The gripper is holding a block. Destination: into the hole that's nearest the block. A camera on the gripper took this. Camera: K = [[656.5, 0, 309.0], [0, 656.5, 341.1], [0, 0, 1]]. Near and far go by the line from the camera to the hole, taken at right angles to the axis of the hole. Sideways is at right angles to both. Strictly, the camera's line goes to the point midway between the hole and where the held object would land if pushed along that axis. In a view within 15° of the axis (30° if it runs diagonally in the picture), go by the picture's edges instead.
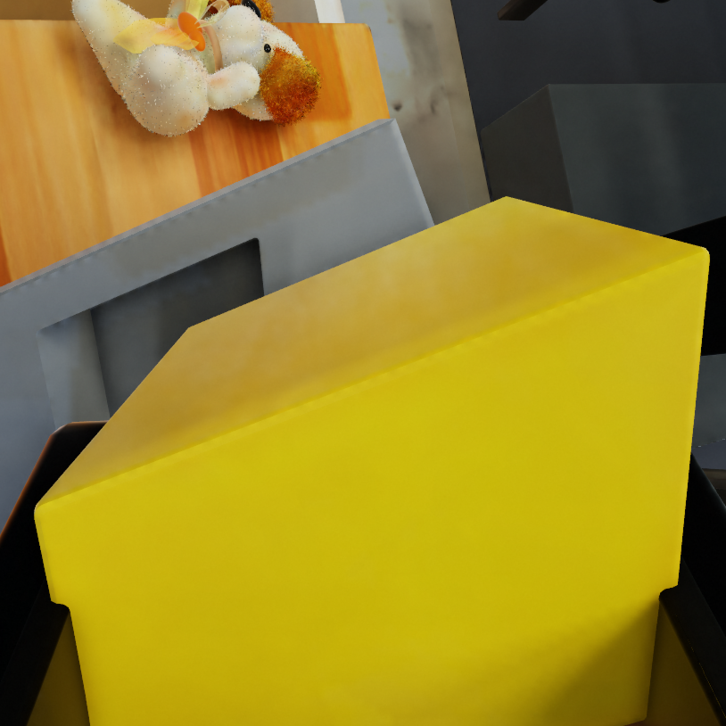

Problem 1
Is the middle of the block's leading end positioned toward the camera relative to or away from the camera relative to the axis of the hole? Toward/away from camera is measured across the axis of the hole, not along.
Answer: toward
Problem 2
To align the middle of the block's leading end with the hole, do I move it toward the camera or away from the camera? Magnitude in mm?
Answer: away, 19.6 mm
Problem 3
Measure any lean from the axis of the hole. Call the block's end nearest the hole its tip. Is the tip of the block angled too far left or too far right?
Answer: Too far right
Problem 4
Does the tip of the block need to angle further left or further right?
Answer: Further left
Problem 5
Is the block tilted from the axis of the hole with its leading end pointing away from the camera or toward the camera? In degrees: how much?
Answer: away, 2°
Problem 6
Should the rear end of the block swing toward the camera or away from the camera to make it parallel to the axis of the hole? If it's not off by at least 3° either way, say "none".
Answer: none
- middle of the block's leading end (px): [348, 384]
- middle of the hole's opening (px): [157, 372]
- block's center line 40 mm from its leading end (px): [356, 614]
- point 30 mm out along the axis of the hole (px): [95, 463]
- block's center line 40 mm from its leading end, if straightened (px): [365, 638]
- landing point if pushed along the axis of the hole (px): [343, 317]
